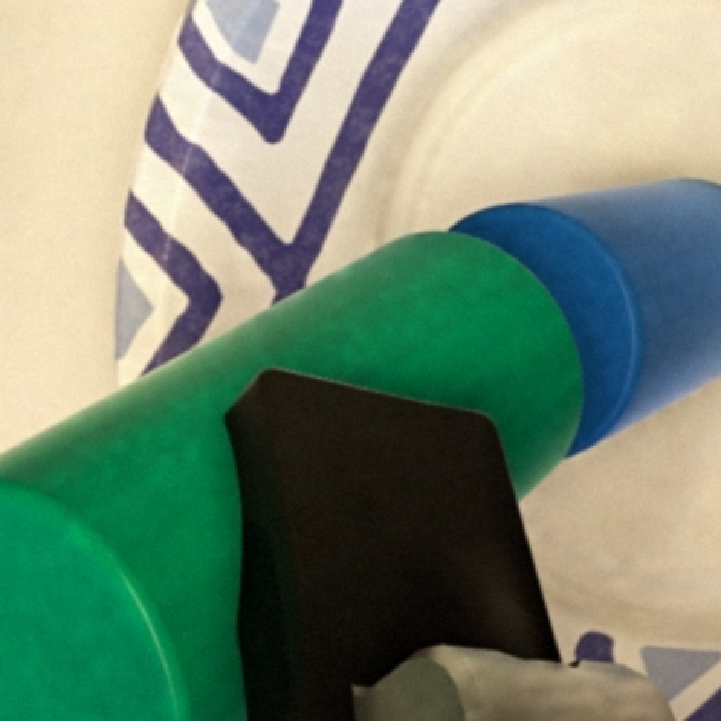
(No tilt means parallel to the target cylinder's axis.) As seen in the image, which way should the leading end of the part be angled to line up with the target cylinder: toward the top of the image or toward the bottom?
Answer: bottom
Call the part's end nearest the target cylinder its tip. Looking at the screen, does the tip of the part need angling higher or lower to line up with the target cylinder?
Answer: Lower
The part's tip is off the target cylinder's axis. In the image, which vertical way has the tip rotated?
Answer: Up
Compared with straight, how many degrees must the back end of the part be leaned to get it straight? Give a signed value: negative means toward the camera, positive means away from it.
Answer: -8°
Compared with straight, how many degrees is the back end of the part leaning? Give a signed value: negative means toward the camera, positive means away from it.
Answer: +8°
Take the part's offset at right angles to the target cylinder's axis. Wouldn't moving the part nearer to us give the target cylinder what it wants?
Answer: No
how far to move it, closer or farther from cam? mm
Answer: farther, 1.8 mm
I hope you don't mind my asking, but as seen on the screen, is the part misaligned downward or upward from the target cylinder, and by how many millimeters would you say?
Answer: Downward, 1.0 mm
